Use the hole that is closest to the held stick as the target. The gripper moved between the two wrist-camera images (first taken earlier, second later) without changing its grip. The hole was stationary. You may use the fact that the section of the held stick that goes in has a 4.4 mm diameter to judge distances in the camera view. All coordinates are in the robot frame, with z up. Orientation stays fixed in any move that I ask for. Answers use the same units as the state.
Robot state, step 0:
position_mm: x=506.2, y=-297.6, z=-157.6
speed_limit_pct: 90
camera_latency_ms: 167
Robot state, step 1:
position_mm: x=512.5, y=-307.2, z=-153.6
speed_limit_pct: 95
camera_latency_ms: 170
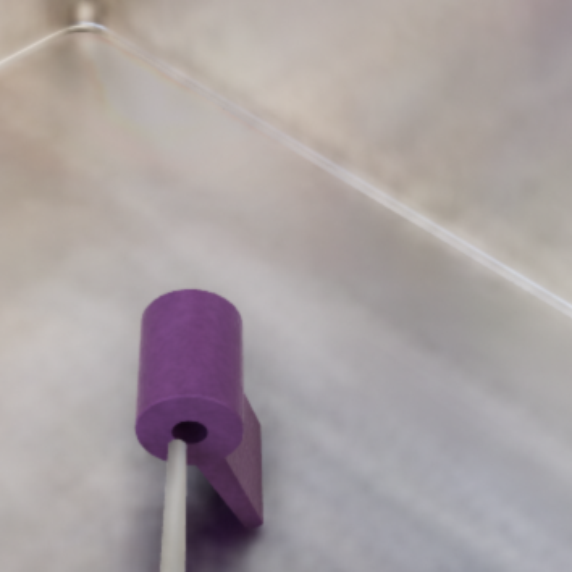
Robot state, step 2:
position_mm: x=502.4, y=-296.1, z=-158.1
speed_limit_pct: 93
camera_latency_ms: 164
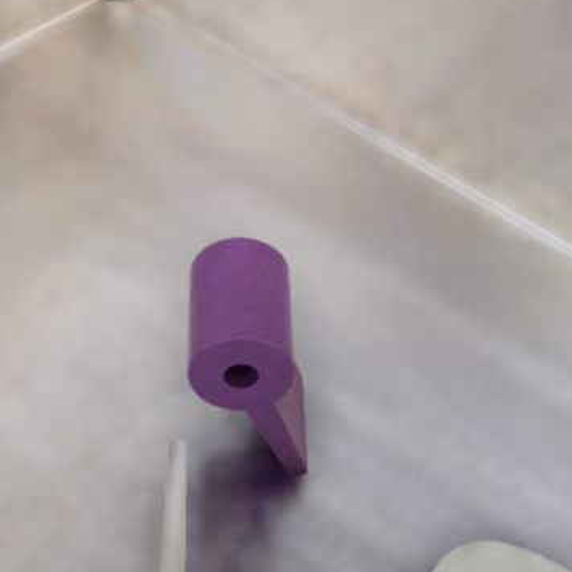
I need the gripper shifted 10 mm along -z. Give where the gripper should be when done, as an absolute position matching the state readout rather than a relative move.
x=502.4, y=-296.1, z=-168.1

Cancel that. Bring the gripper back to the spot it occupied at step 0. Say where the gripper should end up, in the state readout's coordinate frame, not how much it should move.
x=506.2, y=-297.6, z=-157.6
